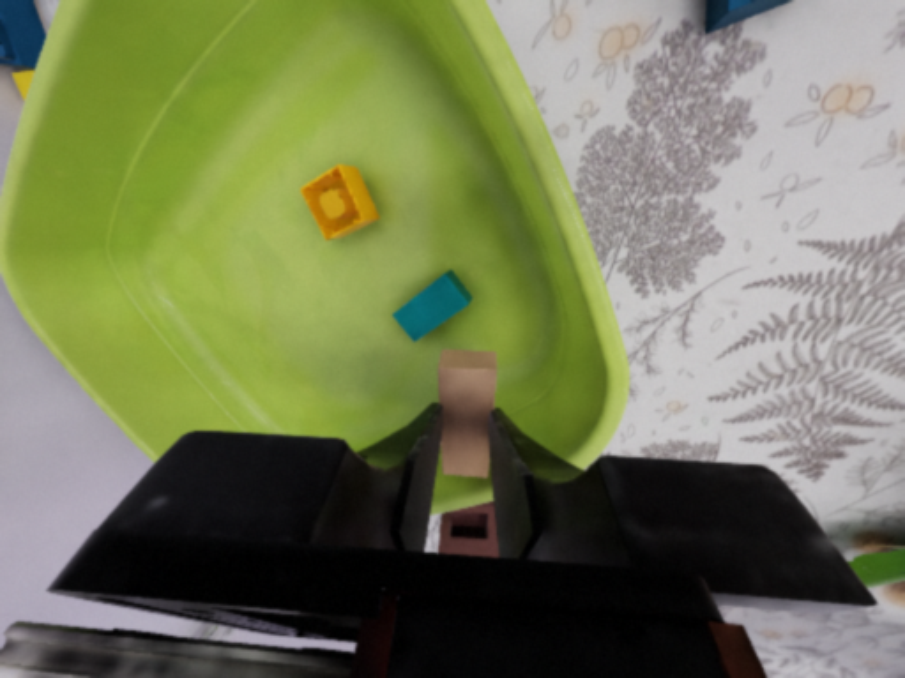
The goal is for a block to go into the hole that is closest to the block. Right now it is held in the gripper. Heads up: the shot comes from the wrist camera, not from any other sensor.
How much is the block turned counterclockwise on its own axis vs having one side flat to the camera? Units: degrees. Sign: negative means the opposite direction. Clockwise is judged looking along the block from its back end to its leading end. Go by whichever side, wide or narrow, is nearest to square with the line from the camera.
-3
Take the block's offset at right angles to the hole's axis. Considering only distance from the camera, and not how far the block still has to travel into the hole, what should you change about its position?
Move it closer to the camera
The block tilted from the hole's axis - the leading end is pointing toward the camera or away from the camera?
toward
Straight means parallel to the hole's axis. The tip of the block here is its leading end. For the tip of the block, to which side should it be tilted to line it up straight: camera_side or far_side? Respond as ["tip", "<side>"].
["tip", "far_side"]
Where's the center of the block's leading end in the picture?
x=465, y=465
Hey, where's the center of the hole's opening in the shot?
x=468, y=524
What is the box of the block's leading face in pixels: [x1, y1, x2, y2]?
[442, 452, 488, 478]
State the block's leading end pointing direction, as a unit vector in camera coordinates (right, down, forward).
[0.01, 0.84, 0.54]
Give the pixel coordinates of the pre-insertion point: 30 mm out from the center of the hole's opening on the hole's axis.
x=469, y=507
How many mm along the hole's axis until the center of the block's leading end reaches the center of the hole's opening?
Can't tell exactly from this far: probably 59 to 85 mm. A closer look would help.
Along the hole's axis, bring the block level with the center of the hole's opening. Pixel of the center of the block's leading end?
x=464, y=516
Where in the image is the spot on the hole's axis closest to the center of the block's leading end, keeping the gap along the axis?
x=471, y=474
